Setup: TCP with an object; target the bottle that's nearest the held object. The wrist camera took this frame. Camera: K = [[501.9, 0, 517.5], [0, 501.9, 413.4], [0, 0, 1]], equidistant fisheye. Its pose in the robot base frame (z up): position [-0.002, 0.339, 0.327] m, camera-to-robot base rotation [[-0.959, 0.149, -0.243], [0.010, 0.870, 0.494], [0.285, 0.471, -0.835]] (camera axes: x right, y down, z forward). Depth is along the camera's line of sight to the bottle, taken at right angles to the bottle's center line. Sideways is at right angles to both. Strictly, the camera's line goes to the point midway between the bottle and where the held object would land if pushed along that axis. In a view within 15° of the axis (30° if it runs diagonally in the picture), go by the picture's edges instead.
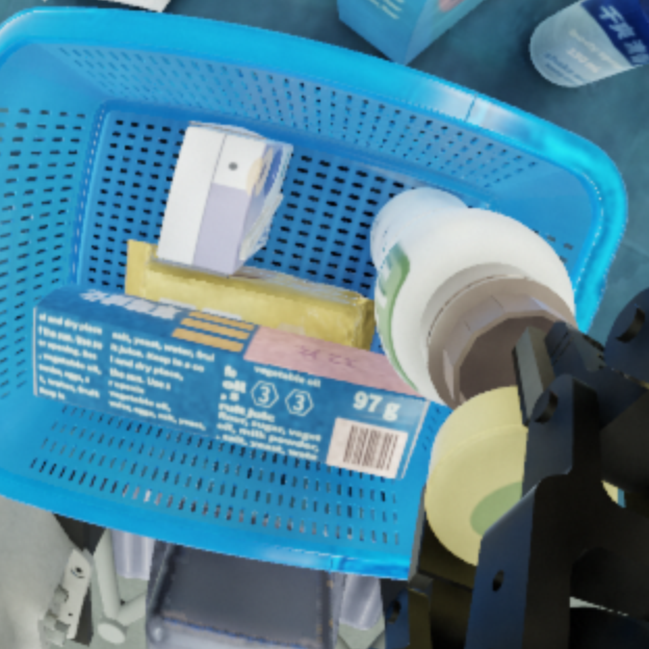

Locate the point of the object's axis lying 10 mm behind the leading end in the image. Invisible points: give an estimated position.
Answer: (520, 487)
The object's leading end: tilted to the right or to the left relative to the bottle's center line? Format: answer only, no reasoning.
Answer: Right
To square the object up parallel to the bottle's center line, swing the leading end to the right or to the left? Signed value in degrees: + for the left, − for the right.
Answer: 12
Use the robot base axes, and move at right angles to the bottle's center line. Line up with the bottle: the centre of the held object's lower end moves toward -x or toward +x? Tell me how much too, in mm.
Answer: 4.6 mm -x
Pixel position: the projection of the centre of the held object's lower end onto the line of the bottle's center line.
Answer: (537, 398)
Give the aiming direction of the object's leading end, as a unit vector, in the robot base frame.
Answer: [-0.23, -0.01, -0.97]
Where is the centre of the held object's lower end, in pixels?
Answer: (517, 460)
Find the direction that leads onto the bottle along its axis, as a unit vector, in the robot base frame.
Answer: [0.00, 0.00, -1.00]
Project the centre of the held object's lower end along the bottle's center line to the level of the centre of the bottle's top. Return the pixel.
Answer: (505, 437)
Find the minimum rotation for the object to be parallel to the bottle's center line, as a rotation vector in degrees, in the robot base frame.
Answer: [1, -13, 0]
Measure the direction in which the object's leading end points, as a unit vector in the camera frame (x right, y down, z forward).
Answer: [-0.06, -0.50, 0.86]
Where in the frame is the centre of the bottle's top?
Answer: (522, 378)
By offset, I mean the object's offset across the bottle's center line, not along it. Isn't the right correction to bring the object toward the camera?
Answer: Yes
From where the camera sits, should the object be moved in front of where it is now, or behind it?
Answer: in front
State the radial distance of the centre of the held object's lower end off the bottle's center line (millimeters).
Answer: 16.2
